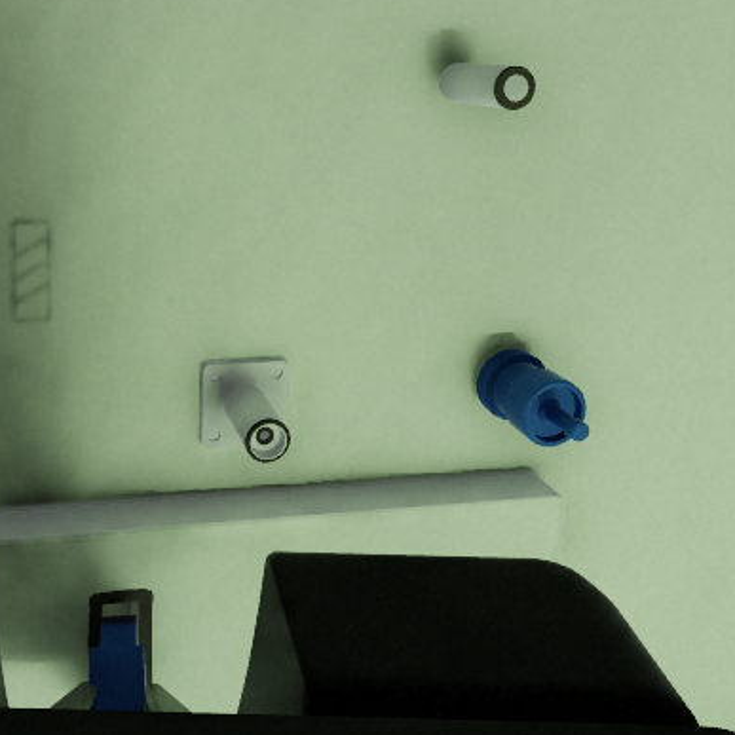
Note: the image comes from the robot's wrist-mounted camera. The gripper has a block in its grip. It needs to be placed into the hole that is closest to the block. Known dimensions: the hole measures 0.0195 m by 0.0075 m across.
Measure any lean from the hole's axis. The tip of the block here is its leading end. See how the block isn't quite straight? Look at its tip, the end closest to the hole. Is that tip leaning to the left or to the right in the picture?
Right
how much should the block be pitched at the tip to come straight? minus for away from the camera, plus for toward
+2.7°
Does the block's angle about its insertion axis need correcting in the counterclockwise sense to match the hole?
No.
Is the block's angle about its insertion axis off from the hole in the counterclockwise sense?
Yes.
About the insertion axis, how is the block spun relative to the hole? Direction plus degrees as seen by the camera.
CCW 4.4°
